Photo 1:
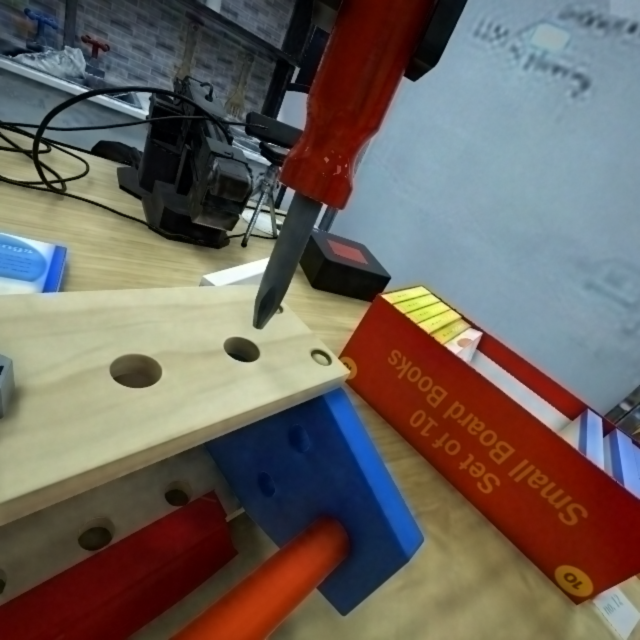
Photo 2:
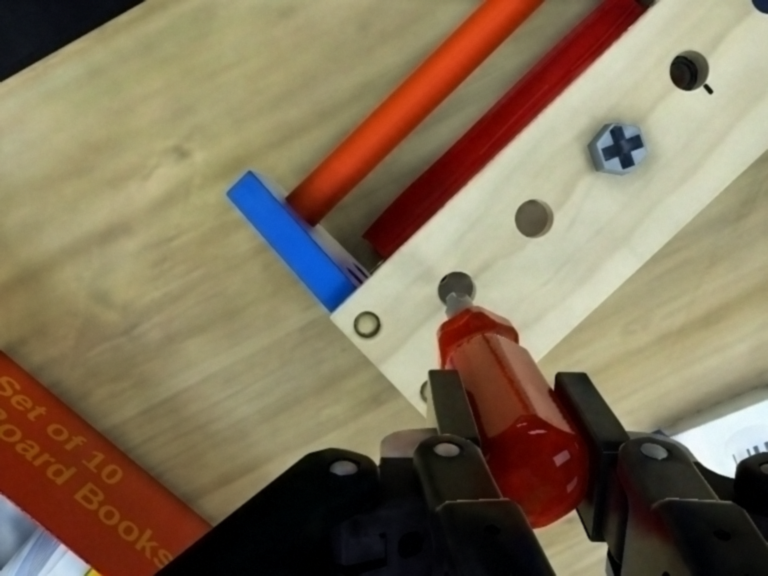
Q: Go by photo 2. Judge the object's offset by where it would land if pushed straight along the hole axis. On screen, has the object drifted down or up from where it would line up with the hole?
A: Down

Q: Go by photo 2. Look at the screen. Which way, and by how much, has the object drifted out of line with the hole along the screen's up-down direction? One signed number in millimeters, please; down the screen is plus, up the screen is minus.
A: +1.3 mm

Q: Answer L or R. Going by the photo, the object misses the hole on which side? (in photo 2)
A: L

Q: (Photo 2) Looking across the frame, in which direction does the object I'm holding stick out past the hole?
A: To the left.

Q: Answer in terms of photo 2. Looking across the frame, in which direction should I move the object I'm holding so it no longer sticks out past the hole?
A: To the right.

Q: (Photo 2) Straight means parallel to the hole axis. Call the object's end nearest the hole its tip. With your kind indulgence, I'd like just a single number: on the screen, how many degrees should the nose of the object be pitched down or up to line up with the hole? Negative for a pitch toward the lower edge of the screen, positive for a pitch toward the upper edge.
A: -9°

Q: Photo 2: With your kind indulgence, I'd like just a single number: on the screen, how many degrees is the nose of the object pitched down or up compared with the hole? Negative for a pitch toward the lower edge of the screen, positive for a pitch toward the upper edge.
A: +9°

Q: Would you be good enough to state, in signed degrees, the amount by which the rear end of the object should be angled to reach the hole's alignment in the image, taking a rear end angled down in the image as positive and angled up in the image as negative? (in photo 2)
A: -9°
